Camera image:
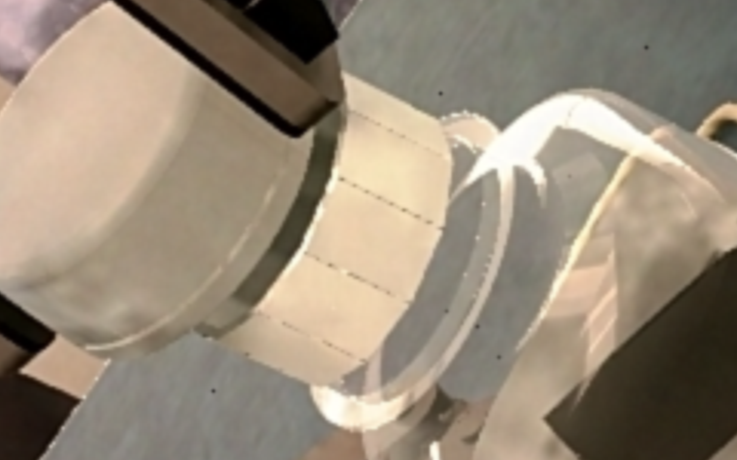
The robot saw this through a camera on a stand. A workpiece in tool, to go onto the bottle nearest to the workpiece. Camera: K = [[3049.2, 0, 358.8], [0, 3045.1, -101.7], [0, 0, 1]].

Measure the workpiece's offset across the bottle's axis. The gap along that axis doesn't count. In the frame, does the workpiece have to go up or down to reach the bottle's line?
It has to go up in the frame.
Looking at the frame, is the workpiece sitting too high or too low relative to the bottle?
Too low
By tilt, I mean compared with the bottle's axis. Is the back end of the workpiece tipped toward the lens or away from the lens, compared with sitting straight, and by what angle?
Toward the lens, 7°
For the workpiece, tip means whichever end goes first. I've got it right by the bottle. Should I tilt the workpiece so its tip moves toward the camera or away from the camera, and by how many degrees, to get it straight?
Tip toward the camera, 7°
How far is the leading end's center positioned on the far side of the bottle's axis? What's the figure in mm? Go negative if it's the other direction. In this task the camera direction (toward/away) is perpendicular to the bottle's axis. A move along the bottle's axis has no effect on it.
4.4
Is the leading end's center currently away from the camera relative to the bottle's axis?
Yes
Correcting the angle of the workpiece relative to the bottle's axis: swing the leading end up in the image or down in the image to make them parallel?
Up
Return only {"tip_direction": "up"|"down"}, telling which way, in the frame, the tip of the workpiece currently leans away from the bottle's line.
{"tip_direction": "down"}
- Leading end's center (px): (189, 208)
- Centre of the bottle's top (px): (261, 199)
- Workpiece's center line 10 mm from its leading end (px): (127, 163)
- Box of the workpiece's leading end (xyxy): [68, 61, 315, 363]
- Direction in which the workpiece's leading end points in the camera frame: [0.68, 0.56, 0.47]
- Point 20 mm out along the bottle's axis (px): (115, 128)
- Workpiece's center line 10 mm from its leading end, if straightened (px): (116, 173)
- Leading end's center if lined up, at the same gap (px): (219, 178)
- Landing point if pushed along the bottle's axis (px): (231, 228)
